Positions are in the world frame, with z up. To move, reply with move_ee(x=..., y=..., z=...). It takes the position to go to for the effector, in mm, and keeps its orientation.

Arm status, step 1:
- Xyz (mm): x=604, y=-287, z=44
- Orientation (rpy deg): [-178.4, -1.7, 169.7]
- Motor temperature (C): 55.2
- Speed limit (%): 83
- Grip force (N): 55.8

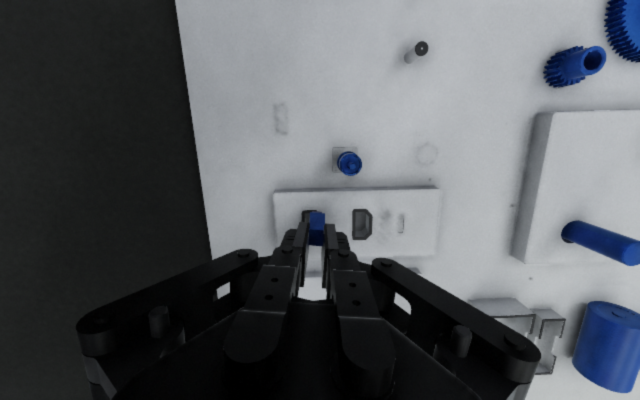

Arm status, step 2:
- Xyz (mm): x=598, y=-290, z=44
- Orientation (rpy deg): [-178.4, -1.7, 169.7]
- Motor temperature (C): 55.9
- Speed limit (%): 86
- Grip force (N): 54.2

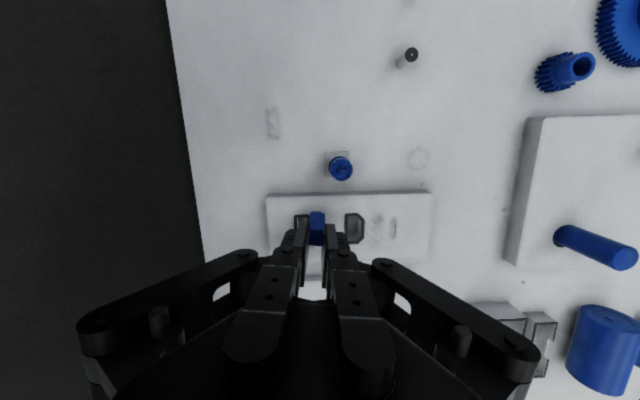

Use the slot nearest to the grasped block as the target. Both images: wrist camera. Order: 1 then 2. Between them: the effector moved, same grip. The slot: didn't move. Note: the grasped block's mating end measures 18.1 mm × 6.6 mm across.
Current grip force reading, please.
54.2 N
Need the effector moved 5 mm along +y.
move_ee(x=598, y=-285, z=44)
